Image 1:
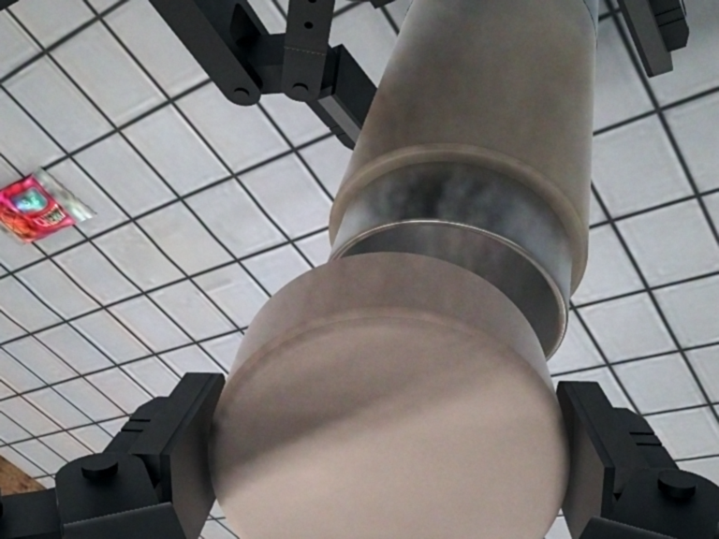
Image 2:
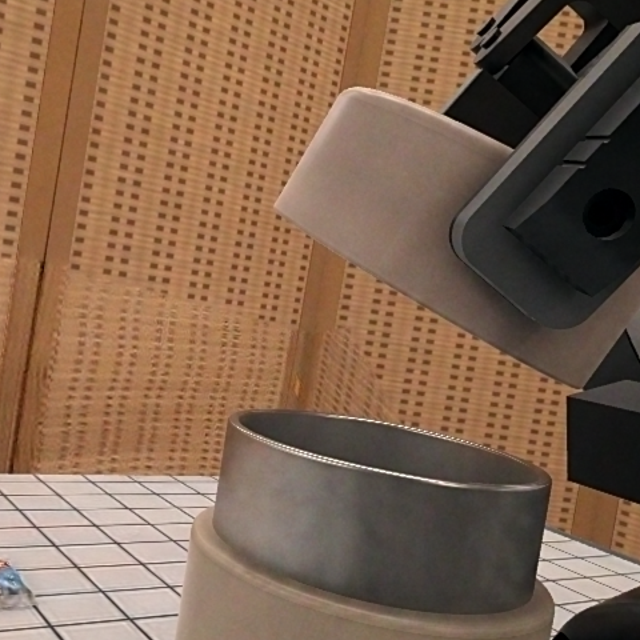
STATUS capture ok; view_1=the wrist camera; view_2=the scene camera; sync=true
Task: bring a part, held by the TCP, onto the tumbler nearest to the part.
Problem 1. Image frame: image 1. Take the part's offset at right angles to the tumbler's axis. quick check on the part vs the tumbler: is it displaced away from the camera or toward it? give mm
toward the camera, 3 mm
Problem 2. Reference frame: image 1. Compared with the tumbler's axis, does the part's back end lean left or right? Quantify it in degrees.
7.0° right
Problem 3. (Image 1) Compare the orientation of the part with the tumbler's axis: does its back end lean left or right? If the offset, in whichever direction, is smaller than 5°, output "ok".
right
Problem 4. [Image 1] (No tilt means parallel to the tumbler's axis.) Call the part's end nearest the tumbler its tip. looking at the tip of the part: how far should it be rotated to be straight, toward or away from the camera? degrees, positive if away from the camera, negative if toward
-22.5°
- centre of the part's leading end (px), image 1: (389, 395)
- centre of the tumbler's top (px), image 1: (440, 312)
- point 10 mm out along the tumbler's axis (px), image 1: (433, 346)
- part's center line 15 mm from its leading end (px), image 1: (387, 439)
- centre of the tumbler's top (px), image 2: (382, 441)
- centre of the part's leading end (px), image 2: (419, 293)
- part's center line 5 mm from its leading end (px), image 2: (434, 270)
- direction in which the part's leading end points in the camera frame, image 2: [-0.49, 0.85, 0.22]
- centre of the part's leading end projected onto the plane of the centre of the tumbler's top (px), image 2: (395, 438)
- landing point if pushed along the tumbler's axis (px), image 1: (413, 297)
